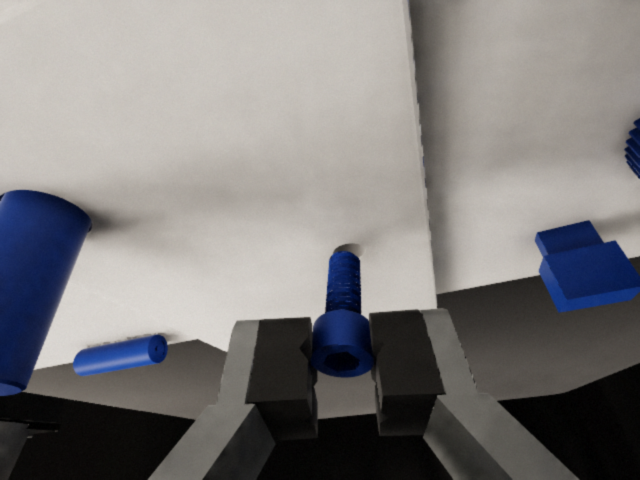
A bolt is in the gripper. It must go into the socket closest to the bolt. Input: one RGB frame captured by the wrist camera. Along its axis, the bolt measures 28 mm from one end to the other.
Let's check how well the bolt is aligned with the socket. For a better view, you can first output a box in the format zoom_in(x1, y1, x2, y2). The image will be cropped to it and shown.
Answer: zoom_in(240, 170, 460, 390)
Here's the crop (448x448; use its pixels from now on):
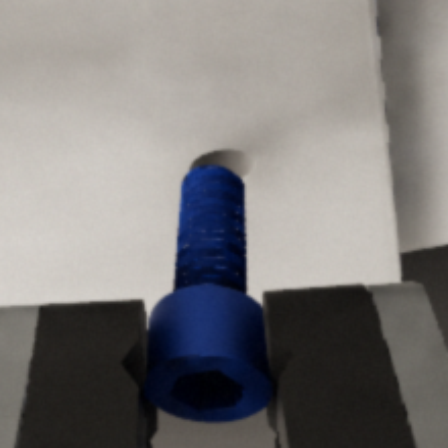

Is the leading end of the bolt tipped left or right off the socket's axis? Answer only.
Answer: right

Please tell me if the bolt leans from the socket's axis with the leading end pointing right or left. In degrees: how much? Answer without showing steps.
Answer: right, 6 degrees

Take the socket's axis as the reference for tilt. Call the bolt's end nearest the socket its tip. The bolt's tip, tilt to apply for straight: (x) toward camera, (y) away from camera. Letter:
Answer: x

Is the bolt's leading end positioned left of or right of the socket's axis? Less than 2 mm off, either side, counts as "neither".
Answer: neither

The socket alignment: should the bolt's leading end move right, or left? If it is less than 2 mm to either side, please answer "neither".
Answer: neither

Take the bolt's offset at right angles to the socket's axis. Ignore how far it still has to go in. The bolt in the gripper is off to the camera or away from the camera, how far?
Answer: To the camera, 7.0 mm.

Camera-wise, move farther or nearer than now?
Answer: Farther
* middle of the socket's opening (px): [222, 168]
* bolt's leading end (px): [212, 186]
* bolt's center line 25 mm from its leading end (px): [208, 361]
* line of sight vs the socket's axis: 59 degrees
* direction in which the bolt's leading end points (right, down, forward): [0.07, -0.65, 0.76]
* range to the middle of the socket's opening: 9.6 cm
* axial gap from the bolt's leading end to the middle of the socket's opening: 6.8 mm
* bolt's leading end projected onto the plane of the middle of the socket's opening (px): [207, 142]
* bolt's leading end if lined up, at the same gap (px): [228, 210]
